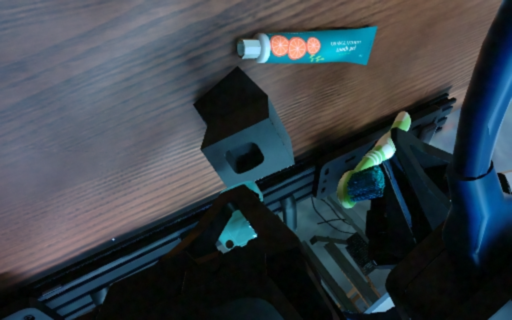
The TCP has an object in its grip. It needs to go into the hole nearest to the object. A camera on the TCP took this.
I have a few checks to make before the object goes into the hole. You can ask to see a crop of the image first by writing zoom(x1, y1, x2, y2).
zoom(180, 80, 360, 260)
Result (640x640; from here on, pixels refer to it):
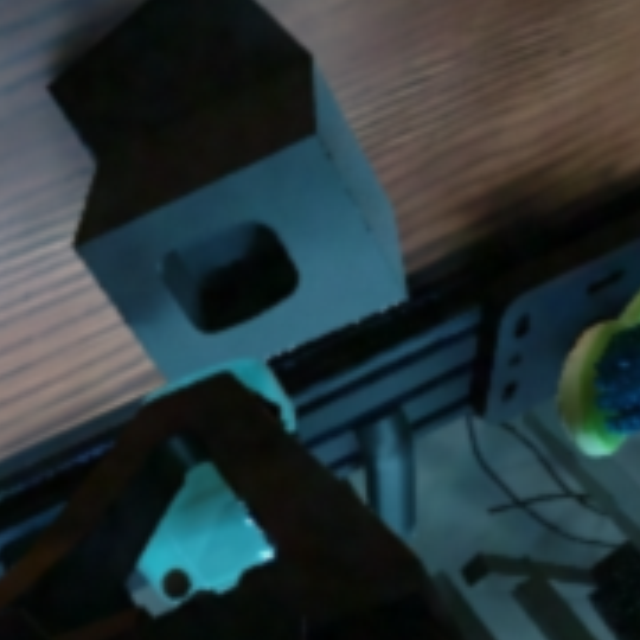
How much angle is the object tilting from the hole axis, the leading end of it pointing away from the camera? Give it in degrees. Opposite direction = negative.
0
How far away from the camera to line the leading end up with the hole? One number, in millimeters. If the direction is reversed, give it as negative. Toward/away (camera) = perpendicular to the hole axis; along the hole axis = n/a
-4.7
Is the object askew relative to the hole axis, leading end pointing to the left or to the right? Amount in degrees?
Left, 1°
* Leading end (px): [220, 401]
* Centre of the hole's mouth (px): [230, 276]
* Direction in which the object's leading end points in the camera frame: [0.00, -0.52, 0.86]
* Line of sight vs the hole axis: 31°
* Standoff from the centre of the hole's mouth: 31.8 mm
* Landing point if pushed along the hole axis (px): [228, 298]
